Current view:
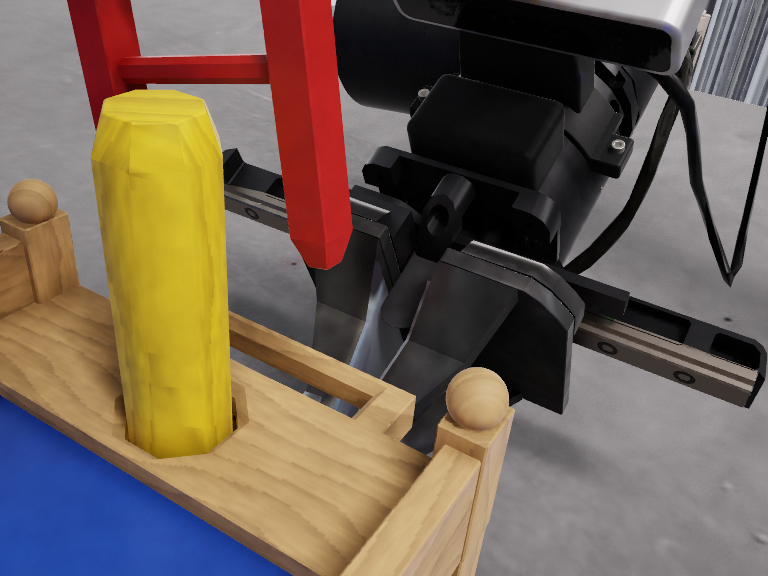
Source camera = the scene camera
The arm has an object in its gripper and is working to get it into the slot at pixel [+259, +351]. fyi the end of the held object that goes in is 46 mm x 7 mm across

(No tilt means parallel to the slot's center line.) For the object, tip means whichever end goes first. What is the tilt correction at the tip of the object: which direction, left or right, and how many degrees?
Left, 7°
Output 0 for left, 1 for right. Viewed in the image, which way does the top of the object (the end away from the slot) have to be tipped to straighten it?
1
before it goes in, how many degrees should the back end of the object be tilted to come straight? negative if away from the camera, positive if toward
+11°
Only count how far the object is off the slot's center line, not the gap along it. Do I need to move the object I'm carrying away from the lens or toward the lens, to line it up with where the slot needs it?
I need to move it away from the lens.
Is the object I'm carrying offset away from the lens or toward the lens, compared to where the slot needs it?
It's offset toward the lens.
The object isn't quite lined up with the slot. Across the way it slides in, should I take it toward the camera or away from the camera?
away
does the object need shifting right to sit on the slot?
yes
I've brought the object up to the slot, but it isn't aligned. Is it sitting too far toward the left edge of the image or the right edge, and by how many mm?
The left edge, 5 mm
